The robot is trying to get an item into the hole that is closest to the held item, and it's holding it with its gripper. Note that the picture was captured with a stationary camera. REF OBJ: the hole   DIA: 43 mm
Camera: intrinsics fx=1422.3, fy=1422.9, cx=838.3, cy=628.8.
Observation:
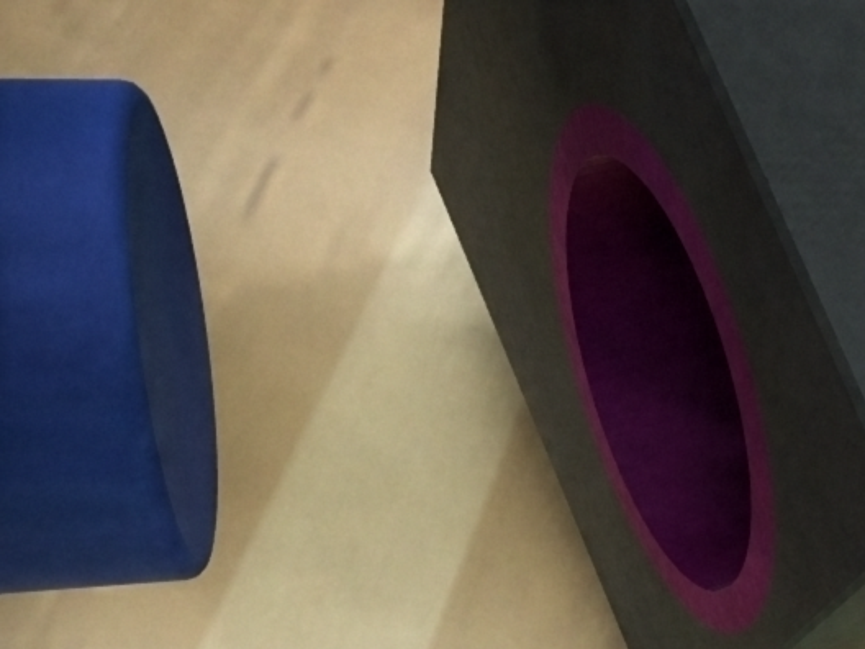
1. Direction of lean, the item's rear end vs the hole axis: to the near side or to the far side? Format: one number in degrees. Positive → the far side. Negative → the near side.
+10
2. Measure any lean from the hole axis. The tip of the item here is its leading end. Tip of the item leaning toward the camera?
Yes
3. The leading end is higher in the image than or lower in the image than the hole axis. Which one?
higher
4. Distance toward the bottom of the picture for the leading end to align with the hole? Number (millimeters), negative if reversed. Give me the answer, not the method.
+14
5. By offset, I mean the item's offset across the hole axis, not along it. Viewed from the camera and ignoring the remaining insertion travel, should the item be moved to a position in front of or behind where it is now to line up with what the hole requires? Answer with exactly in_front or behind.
behind
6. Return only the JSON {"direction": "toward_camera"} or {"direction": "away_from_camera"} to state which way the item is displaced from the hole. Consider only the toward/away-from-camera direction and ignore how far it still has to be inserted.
{"direction": "toward_camera"}
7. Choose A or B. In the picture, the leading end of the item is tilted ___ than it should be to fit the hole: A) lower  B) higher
A
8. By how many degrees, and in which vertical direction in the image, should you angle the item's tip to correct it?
13° up
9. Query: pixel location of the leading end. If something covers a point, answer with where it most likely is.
[179, 338]
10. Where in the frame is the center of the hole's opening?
[651, 383]
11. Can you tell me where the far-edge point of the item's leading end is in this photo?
[211, 350]
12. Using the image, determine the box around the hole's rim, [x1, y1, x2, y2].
[565, 156, 751, 590]
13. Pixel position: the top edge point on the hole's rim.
[587, 158]
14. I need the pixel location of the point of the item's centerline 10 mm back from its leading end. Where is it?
[44, 342]
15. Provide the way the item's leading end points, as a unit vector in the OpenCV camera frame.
[0.96, -0.09, 0.27]
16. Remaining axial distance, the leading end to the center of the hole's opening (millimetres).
40 mm
